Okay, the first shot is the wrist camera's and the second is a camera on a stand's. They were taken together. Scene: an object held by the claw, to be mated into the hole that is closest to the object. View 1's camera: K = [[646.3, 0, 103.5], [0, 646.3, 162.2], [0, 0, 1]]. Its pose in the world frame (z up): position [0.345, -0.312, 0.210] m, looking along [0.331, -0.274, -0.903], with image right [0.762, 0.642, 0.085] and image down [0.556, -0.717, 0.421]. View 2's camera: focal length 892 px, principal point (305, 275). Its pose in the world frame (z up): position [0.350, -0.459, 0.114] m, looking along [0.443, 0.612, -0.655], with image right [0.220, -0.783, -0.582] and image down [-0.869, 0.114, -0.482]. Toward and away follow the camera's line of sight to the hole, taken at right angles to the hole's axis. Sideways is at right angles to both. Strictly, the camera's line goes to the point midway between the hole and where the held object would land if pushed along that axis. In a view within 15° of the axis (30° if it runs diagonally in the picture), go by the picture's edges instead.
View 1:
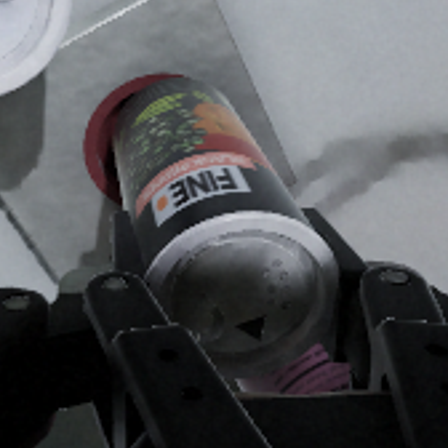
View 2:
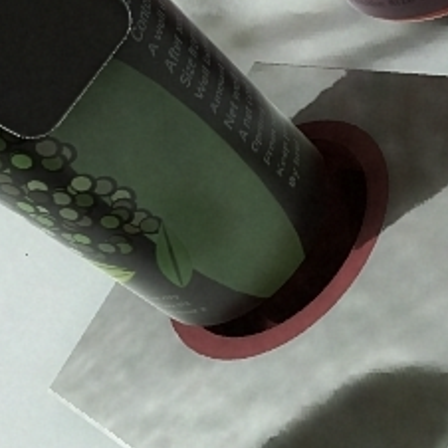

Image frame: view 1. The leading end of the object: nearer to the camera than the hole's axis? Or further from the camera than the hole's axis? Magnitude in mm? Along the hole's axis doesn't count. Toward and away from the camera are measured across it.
2 mm nearer

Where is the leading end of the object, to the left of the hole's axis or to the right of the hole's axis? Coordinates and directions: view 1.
right

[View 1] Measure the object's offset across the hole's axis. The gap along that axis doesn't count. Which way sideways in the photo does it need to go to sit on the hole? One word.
left

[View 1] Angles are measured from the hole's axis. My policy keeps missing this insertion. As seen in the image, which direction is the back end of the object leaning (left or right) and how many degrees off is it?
Left, 2 degrees

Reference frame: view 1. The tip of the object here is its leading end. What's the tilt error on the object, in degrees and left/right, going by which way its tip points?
2° right
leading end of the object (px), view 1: (175, 137)
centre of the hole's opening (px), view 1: (159, 146)
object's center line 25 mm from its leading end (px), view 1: (188, 171)
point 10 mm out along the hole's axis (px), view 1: (164, 158)
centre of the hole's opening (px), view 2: (269, 233)
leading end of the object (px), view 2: (236, 226)
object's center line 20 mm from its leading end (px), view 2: (164, 166)
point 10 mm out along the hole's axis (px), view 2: (235, 204)
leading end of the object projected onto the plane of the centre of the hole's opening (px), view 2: (245, 233)
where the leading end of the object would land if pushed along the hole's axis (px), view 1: (174, 134)
